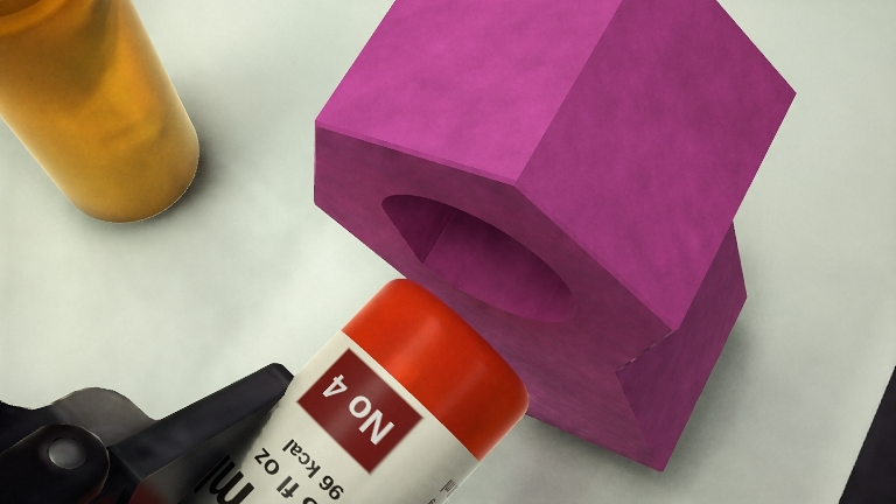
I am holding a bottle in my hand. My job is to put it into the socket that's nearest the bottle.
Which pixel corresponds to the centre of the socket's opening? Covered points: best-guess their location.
(475, 261)
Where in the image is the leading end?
(468, 334)
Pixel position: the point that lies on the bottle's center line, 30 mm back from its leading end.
(347, 463)
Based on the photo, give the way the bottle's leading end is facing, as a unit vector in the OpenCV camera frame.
[0.68, -0.72, 0.15]
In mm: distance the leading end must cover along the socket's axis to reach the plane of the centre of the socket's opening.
9.3 mm
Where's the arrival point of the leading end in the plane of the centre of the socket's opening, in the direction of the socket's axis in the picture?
(493, 289)
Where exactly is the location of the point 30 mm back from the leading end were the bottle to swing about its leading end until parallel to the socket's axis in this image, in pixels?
(380, 487)
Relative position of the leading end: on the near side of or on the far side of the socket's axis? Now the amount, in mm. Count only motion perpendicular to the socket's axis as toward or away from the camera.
far side, 8.6 mm
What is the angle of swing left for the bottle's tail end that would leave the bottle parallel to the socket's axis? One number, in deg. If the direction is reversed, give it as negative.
-13
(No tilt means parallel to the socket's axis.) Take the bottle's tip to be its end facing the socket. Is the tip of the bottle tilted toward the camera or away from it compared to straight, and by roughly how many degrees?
Toward the camera, 9°
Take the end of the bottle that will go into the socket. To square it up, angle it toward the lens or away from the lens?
Away from the lens
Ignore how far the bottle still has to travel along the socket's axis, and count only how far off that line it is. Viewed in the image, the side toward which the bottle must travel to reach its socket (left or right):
Left
